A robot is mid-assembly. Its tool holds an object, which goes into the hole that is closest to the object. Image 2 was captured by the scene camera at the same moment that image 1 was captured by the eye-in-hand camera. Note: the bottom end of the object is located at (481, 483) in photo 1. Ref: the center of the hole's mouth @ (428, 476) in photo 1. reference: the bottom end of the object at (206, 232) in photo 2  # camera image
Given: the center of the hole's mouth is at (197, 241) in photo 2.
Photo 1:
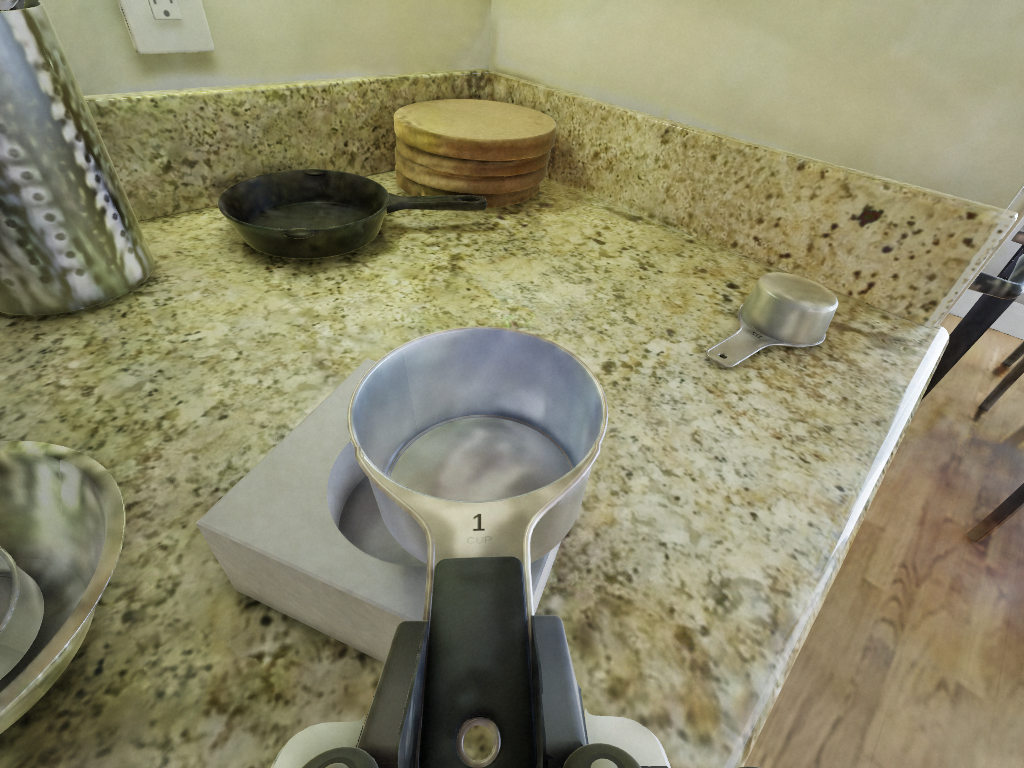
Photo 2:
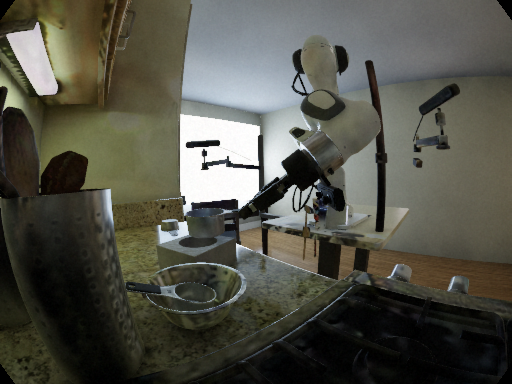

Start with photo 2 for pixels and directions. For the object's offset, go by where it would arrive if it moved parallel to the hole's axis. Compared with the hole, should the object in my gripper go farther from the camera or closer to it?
It should go closer to the camera.
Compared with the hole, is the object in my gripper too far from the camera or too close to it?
It's too far from the camera.
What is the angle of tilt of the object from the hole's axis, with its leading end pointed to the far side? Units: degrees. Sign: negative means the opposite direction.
3
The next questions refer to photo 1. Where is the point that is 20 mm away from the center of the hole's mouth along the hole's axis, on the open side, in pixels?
(427, 445)
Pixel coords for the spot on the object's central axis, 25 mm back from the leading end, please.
(480, 440)
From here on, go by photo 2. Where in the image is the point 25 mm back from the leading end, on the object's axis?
(205, 221)
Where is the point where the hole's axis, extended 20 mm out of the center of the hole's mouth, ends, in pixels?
(197, 232)
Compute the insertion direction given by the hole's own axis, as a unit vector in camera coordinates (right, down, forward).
[0.03, 1.00, 0.08]
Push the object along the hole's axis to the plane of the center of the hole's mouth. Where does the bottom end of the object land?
(207, 238)
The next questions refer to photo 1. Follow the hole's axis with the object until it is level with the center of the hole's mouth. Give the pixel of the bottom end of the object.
(480, 503)
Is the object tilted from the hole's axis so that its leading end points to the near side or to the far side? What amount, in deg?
1° to the near side
